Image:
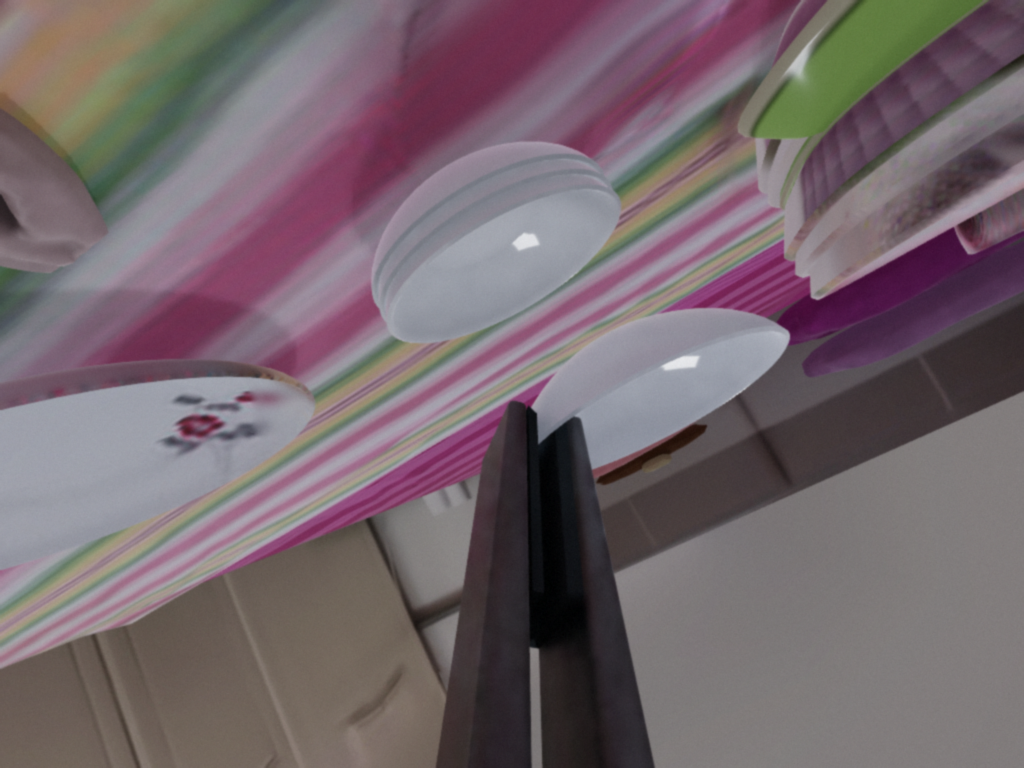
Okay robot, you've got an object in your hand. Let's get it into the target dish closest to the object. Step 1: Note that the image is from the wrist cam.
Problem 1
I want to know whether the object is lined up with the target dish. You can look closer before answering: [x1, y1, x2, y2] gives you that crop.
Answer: [240, 40, 830, 630]
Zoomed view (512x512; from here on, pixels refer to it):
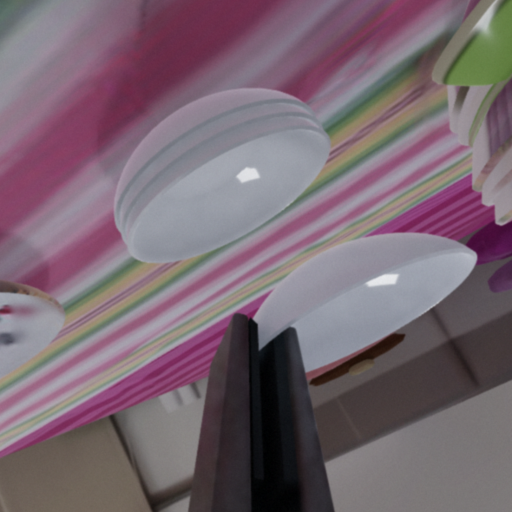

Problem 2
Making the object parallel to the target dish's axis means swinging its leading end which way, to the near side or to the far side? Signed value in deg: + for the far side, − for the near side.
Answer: -13

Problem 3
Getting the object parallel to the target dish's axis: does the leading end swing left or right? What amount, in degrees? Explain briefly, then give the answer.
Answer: Leading end at (326, 276)
10 mm back along its center line: (341, 301)
If it were straight, that would be at (342, 302)
The difference has a component of 0.6 px left
At about 3.17 px/mm, that's 0.6 / 3.17 = 0.2 mm
Its back end leans asin(0.2 / 10) = 1° that way, so its leading end points right
So: Left, 1 deg
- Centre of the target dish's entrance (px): (232, 205)
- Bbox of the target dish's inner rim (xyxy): [133, 131, 325, 260]
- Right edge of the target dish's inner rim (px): (326, 148)
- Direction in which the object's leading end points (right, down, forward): [-0.39, -0.84, 0.38]

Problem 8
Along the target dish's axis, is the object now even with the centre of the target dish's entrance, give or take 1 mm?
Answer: No
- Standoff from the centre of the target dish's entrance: 38.2 mm
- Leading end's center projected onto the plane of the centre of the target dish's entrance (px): (271, 180)
